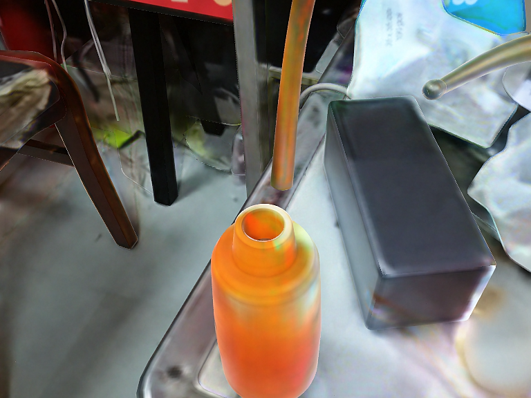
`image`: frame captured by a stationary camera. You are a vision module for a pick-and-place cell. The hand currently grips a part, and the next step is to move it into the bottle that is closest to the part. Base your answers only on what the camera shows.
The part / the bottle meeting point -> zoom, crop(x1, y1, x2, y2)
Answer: crop(180, 60, 400, 280)
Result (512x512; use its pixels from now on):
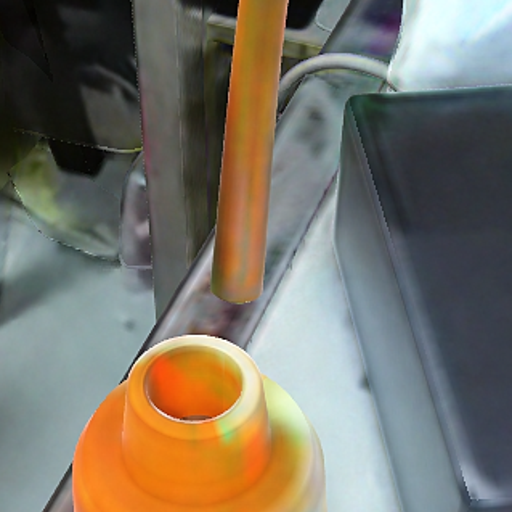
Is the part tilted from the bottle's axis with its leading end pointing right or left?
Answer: left
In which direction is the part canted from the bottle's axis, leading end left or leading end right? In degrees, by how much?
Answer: left, 9 degrees
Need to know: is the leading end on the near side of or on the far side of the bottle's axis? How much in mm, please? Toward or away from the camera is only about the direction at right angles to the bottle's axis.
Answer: near side, 7 mm
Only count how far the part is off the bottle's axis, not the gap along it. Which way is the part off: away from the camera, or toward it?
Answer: toward
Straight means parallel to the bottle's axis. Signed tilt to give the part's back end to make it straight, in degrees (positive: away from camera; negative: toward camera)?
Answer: -13°
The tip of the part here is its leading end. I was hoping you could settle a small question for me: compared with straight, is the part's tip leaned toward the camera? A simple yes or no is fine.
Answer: Yes
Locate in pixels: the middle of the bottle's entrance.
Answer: (194, 382)
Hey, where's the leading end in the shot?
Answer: (234, 295)
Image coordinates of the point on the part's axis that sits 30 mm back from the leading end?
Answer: (272, 77)
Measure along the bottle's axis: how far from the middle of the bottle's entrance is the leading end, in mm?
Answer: 25 mm
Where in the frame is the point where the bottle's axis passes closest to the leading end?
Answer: (188, 257)
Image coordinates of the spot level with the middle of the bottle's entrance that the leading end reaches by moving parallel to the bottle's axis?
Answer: (235, 419)
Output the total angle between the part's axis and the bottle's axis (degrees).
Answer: 16 degrees
